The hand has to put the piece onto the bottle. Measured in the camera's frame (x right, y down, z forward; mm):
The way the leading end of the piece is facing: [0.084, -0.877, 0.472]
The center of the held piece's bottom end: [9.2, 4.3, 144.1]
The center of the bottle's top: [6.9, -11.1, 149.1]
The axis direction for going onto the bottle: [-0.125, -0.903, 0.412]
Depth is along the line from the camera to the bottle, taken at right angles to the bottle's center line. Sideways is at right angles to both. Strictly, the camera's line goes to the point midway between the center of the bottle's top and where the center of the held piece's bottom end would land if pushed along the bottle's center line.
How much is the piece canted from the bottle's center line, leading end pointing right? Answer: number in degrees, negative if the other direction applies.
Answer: 11
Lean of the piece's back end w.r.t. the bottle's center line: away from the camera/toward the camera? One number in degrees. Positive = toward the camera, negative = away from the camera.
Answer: 5
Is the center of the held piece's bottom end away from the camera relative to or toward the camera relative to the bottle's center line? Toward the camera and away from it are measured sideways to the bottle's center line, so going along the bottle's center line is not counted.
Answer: Away
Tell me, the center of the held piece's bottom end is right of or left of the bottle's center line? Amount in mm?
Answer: 0.0 mm
